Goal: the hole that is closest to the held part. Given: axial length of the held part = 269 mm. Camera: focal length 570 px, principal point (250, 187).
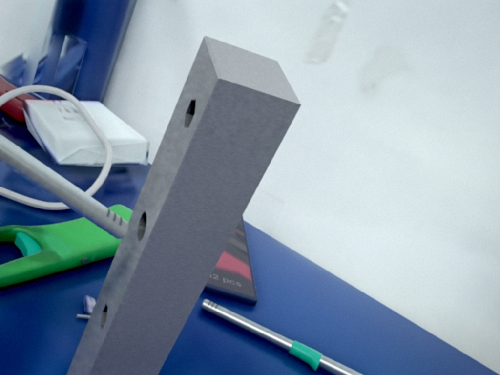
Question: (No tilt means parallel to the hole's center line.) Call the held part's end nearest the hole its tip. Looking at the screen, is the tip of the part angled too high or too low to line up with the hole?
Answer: Too low
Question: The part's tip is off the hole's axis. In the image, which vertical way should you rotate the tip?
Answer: Up
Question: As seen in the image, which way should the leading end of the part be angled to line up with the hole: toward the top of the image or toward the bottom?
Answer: top
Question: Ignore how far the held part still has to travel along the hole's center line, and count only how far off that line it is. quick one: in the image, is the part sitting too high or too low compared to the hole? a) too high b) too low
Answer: b
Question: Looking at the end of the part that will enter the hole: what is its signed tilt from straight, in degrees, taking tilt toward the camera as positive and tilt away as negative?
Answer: -13°
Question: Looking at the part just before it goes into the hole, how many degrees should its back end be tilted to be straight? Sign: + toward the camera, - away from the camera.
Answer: -13°
